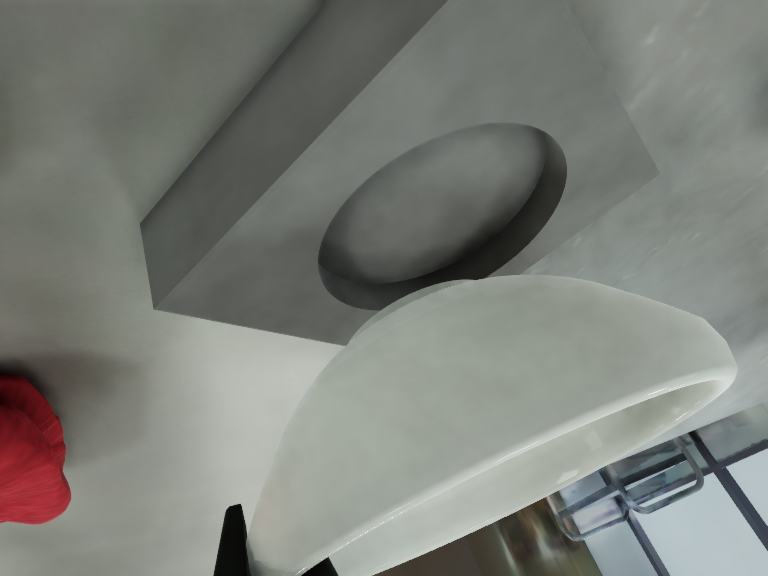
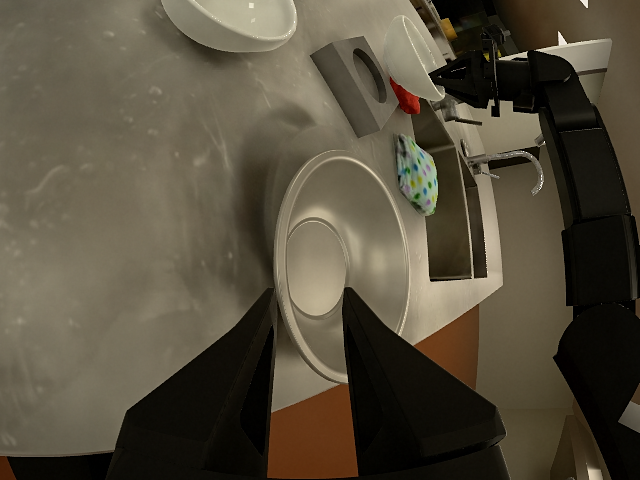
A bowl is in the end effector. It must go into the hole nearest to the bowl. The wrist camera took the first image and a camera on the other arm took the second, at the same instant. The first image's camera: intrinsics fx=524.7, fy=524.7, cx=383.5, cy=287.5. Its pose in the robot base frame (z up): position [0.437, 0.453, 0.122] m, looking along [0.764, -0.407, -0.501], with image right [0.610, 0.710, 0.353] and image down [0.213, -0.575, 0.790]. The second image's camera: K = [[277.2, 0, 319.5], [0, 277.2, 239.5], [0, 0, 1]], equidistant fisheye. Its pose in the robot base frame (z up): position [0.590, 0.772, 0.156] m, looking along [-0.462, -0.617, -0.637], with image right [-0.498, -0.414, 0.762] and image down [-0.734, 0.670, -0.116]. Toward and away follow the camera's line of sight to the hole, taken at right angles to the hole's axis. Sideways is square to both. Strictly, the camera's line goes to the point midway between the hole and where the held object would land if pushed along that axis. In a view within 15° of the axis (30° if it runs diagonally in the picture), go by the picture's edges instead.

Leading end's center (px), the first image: (420, 330)
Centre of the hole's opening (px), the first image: (445, 233)
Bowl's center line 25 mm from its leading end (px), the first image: (458, 405)
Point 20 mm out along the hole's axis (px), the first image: (473, 283)
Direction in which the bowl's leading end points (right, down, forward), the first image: [-0.38, -0.78, 0.50]
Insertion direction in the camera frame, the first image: [-0.35, -0.79, 0.50]
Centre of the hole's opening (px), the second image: (370, 75)
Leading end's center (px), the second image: (392, 69)
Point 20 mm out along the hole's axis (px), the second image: (384, 69)
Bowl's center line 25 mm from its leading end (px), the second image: (408, 62)
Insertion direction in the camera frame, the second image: [-0.76, 0.12, 0.64]
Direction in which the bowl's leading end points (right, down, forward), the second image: [-0.74, 0.12, 0.66]
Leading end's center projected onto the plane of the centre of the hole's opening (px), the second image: (376, 75)
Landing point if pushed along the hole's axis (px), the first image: (391, 266)
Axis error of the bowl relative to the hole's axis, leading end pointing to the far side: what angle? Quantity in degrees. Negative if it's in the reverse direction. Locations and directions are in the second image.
1
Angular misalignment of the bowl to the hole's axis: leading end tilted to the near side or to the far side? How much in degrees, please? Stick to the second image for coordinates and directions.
1° to the far side
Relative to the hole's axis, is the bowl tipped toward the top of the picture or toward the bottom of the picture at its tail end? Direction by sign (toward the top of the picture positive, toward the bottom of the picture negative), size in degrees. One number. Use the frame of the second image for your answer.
1
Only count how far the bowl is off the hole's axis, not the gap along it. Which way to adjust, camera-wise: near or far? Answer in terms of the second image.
Near.
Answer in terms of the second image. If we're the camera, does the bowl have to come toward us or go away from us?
toward us
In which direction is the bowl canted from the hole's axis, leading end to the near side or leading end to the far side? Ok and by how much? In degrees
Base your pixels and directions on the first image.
0°
